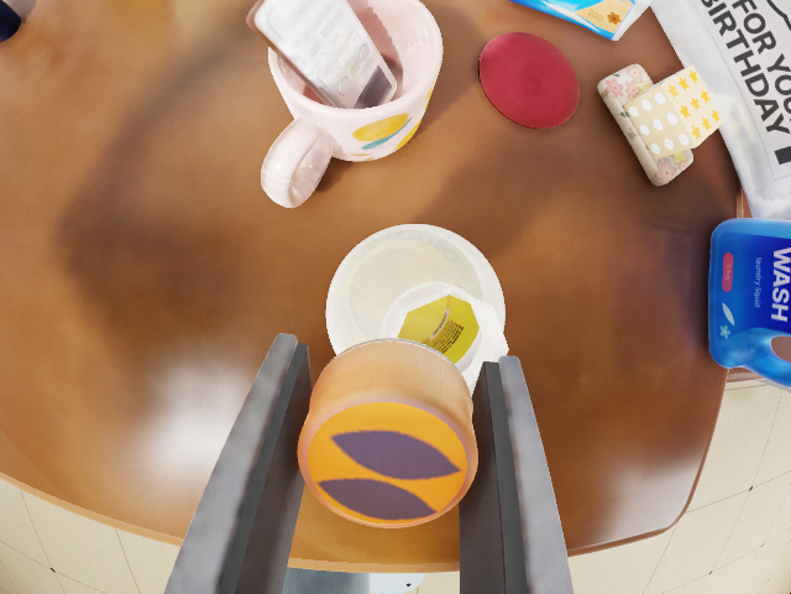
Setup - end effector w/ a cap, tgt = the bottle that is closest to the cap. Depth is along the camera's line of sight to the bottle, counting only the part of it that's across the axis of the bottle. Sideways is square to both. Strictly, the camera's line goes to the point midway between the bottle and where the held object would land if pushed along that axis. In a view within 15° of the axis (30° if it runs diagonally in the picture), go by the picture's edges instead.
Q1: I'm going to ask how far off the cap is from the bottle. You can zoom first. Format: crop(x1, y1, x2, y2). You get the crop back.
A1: crop(180, 174, 600, 594)
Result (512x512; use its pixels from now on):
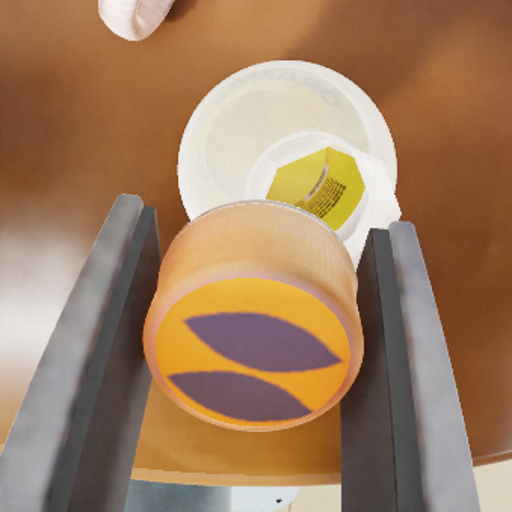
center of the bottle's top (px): (327, 217)
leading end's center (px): (258, 289)
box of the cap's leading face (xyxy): [162, 198, 355, 364]
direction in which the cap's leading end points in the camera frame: [0.04, -0.24, 0.97]
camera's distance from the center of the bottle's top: 8.8 cm
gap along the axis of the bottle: 5.7 mm
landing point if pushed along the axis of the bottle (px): (256, 277)
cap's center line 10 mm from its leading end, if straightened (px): (261, 314)
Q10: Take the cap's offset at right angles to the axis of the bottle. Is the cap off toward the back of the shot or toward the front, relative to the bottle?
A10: Toward the back
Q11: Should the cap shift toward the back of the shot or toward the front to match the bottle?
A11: Toward the front
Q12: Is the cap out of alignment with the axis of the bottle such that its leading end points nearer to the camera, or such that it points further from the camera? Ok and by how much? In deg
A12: 5° nearer
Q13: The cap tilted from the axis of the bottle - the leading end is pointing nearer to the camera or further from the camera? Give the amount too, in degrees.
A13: 5° nearer
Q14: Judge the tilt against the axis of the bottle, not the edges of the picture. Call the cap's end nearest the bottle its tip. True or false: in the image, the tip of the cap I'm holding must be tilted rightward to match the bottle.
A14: False
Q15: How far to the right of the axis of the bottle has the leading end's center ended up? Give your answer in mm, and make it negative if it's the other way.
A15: -16.3
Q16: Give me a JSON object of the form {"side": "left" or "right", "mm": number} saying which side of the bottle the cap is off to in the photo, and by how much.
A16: {"side": "left", "mm": 16.3}
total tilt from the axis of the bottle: 10°
